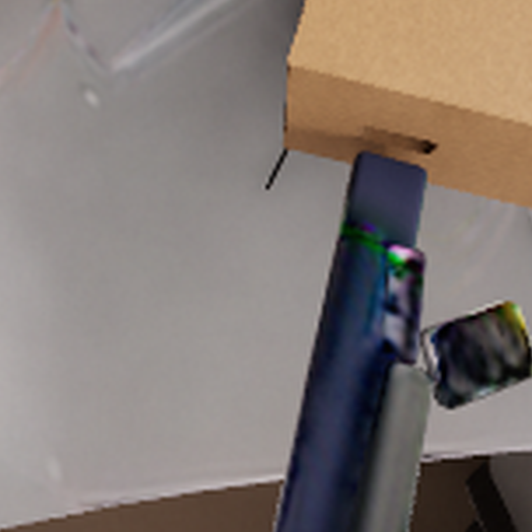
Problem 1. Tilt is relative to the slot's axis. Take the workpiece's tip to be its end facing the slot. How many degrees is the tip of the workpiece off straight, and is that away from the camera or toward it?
3°, away from the camera
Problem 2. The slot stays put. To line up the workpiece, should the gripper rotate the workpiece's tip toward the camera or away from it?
Rotate the tip 3° toward the camera.
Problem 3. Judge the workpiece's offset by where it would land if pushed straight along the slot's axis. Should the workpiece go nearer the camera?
Yes
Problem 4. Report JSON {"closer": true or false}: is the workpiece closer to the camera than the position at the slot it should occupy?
{"closer": false}
